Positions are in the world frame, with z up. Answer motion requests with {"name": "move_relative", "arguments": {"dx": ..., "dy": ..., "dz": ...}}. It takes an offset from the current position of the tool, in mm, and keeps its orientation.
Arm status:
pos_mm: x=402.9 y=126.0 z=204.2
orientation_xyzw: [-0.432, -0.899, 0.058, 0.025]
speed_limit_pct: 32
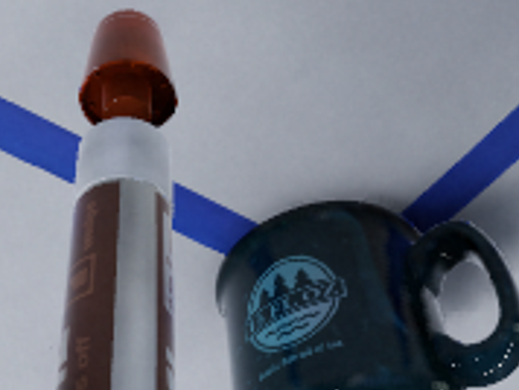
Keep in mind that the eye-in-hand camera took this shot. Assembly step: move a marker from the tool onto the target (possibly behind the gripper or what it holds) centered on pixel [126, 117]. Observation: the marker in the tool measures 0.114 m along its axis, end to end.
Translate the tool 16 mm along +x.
{"name": "move_relative", "arguments": {"dx": 16.0, "dy": 0.0, "dz": 0.0}}
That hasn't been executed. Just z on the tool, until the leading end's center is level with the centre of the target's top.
{"name": "move_relative", "arguments": {"dx": 0.0, "dy": 0.0, "dz": -0.7}}
